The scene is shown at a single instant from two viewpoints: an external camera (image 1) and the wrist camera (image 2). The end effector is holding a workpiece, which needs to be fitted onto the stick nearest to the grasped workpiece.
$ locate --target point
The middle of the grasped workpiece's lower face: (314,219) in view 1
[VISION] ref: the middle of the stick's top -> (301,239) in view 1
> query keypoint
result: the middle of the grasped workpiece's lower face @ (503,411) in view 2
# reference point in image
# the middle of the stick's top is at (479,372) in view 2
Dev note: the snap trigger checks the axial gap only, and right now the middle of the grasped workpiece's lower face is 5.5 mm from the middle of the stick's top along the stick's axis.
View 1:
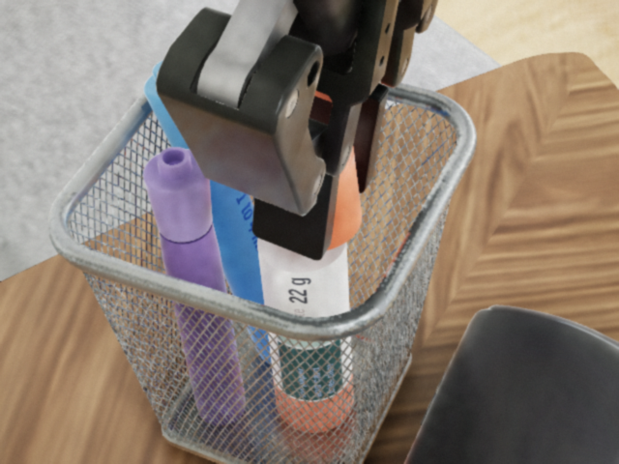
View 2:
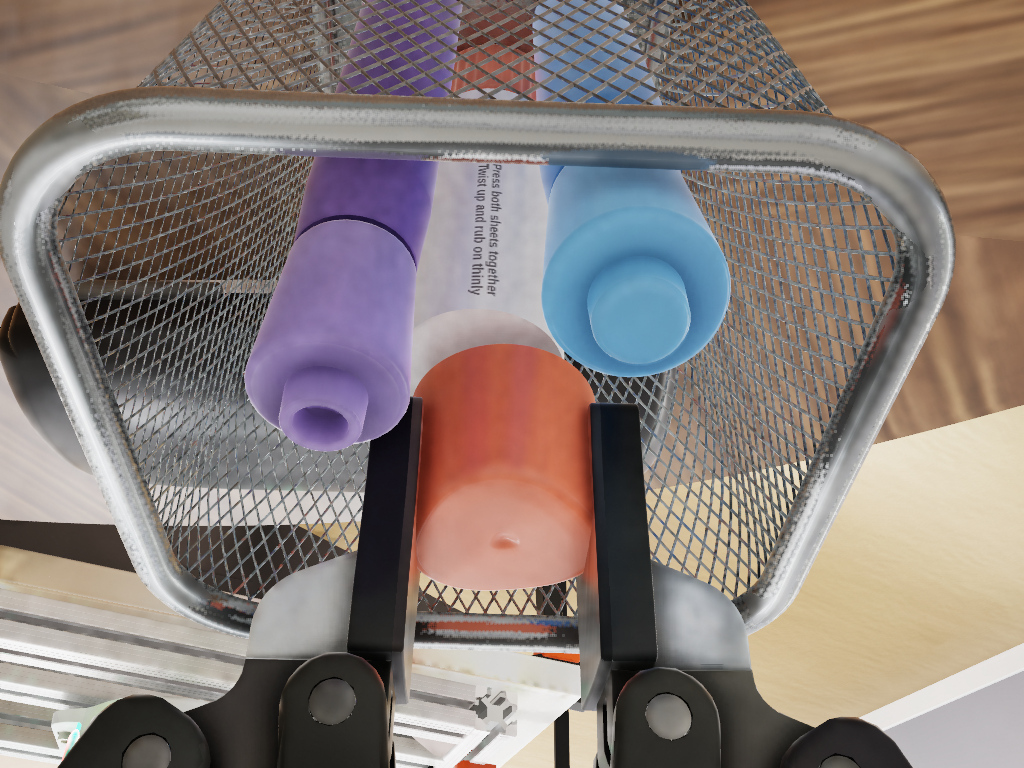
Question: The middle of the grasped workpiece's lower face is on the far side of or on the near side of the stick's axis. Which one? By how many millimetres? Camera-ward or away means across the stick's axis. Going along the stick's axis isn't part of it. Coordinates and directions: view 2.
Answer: Far side, 2.5 mm

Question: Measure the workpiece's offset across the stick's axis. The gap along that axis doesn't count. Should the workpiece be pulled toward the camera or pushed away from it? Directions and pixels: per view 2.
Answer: pulled

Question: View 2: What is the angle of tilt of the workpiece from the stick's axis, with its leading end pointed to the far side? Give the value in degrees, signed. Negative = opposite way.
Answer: +2
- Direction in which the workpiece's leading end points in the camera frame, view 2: [-0.01, -0.70, 0.72]
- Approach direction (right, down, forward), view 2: [0.01, -0.72, 0.69]
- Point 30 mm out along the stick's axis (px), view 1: (295,163)
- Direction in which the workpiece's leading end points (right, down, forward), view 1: [0.08, 0.73, 0.68]

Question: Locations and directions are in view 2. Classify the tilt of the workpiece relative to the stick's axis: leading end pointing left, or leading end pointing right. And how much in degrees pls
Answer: Left, 1 degree
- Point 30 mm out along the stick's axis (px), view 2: (471,533)
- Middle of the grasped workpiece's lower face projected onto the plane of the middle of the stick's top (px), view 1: (315,233)
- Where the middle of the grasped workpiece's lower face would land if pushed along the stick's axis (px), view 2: (504,384)

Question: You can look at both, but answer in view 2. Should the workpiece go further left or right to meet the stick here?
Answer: left

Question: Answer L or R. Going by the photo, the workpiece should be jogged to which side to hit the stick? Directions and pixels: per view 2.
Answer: L
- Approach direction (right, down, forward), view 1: [0.05, 0.70, 0.71]
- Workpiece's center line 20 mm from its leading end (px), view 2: (504,515)
